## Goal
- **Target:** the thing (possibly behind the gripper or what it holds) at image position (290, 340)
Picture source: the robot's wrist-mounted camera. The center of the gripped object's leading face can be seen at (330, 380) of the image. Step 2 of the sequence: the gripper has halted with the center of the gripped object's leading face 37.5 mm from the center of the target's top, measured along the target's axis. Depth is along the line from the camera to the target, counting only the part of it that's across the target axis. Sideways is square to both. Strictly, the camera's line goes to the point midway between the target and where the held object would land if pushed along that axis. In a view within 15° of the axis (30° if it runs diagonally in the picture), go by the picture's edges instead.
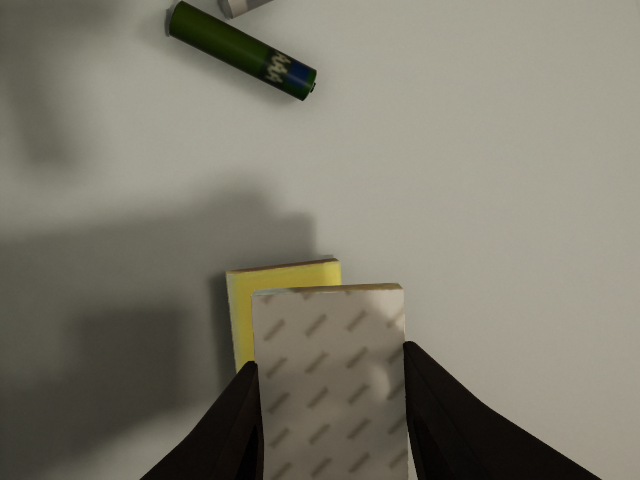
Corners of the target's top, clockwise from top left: (225, 276), (340, 262), (348, 398), (240, 419)
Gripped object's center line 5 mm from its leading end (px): (331, 389)
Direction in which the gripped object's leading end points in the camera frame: [0.00, -0.10, 0.99]
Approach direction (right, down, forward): [-0.24, -0.14, 0.96]
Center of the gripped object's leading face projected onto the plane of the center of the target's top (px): (301, 331)
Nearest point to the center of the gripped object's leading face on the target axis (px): (317, 393)
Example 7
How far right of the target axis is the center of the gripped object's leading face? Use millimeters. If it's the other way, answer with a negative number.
4.6
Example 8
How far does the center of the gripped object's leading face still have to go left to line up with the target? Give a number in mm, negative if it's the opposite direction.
4.6
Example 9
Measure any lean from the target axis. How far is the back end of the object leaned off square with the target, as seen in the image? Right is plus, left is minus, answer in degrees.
-11°
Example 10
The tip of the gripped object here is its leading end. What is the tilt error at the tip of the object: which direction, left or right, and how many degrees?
Right, 11°
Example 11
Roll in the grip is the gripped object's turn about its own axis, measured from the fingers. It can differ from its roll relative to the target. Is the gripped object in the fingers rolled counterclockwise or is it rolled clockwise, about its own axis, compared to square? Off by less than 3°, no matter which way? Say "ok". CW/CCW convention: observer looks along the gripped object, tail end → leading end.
ok
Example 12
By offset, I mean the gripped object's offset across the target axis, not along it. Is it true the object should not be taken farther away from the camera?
No
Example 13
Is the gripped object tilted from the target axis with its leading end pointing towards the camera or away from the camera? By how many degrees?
Away, 9°
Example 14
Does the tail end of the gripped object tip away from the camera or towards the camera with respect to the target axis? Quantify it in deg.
Towards, 9°
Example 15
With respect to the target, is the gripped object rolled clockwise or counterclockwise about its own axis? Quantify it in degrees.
Clockwise, 2°
